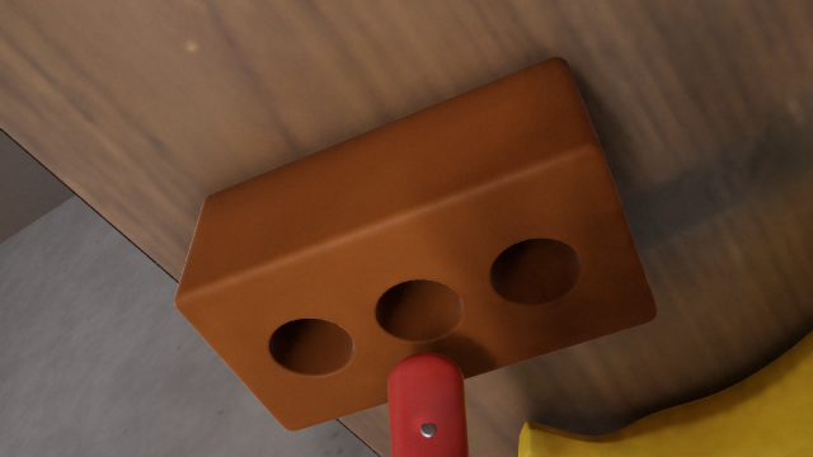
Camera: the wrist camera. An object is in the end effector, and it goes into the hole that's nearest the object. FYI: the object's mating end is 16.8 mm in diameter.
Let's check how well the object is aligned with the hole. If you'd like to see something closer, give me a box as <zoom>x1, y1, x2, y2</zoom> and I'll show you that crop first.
<zoom>300, 190, 560, 450</zoom>
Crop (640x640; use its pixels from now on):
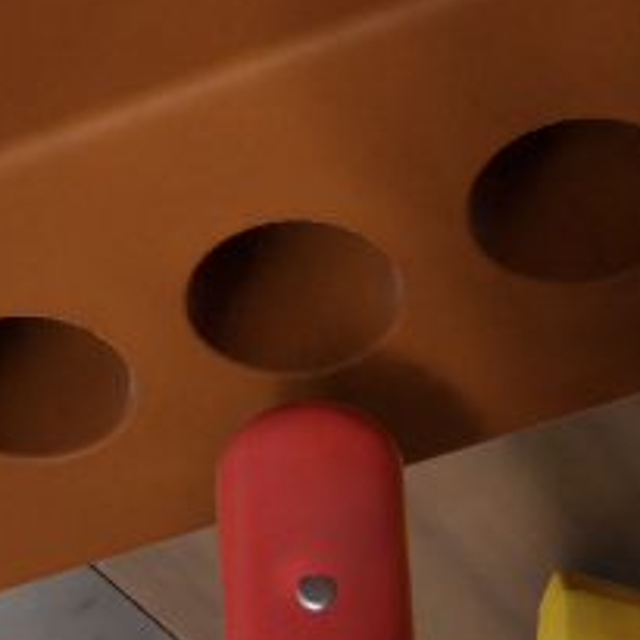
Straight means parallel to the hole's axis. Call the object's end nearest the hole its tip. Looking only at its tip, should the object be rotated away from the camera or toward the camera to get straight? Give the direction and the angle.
Away from the camera, 19°
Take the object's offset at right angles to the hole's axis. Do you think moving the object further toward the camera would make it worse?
No
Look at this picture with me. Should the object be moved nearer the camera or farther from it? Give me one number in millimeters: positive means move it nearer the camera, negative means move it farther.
+4.6 mm
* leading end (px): (306, 413)
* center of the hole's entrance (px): (294, 301)
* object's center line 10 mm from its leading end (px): (312, 520)
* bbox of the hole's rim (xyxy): [188, 222, 402, 374]
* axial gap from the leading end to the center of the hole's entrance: 9.7 mm
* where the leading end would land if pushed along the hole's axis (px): (300, 336)
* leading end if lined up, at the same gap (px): (300, 378)
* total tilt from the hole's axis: 19 deg
